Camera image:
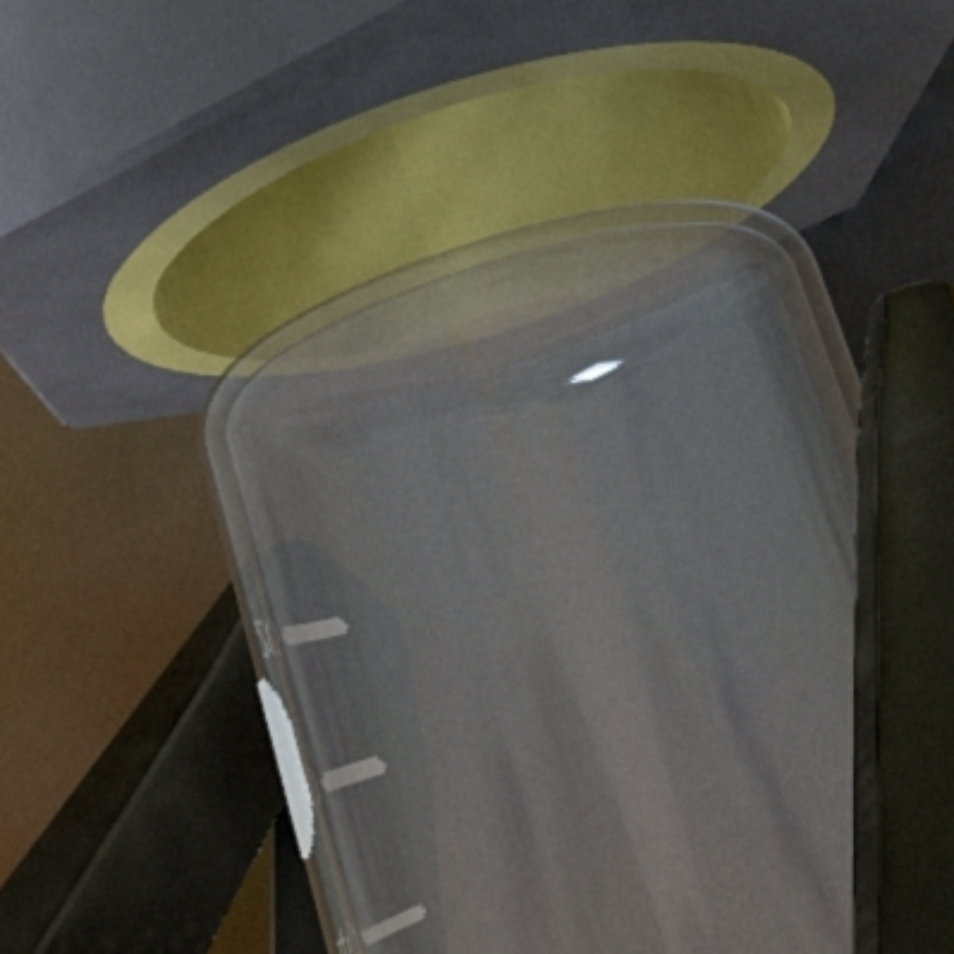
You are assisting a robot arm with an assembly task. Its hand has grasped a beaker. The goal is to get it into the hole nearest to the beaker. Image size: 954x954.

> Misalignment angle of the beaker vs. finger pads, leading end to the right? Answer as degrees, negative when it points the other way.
0

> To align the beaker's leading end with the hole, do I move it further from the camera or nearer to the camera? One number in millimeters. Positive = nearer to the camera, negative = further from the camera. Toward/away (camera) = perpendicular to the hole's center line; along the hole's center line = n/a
-0.5

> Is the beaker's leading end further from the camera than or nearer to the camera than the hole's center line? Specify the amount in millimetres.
nearer, 0.5 mm

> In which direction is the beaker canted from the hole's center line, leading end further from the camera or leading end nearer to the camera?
nearer

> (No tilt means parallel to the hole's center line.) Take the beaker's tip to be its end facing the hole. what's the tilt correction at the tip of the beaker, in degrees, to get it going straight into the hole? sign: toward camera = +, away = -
-4°
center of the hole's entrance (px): (480, 232)
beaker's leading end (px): (493, 301)
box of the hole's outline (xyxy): [155, 68, 790, 360]
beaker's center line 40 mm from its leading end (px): (688, 928)
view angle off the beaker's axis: 77°
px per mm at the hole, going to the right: 15.0
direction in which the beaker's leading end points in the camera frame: [-0.30, -0.92, 0.27]
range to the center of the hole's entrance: 11.8 cm
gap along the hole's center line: 5.0 mm
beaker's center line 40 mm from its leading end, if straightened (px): (693, 932)
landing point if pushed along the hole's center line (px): (471, 232)
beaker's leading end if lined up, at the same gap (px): (502, 300)
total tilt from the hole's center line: 4°
